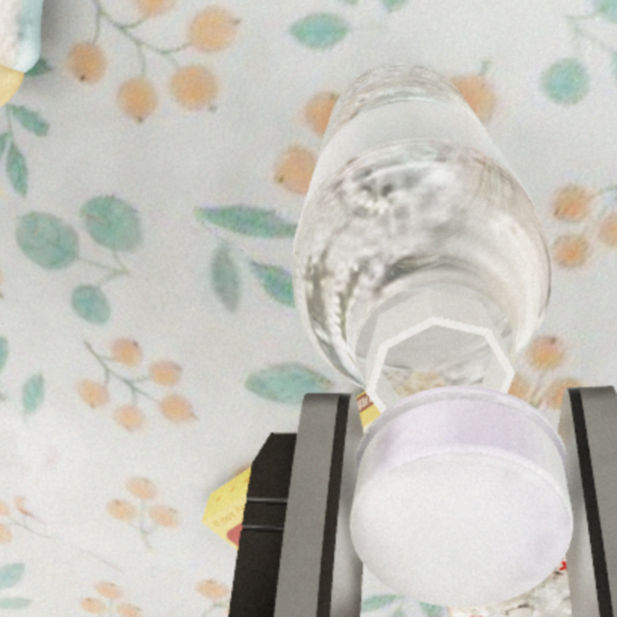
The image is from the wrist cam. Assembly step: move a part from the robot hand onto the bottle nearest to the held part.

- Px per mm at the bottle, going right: 5.8
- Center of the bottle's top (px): [440, 383]
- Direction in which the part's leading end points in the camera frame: [-0.05, -0.44, 0.90]
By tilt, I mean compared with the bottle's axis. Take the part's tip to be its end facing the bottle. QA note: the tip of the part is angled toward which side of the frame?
Right
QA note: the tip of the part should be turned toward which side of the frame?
Left
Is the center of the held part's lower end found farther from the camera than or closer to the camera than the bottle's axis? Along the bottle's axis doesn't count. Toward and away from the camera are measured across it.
Farther
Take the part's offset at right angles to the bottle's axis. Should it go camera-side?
Yes.
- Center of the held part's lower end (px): [461, 474]
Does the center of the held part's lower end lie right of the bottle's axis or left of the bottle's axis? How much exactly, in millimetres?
1 mm right
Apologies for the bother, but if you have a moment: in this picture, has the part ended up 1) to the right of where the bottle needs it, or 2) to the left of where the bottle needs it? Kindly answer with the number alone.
1
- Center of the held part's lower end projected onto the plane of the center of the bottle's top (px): [445, 390]
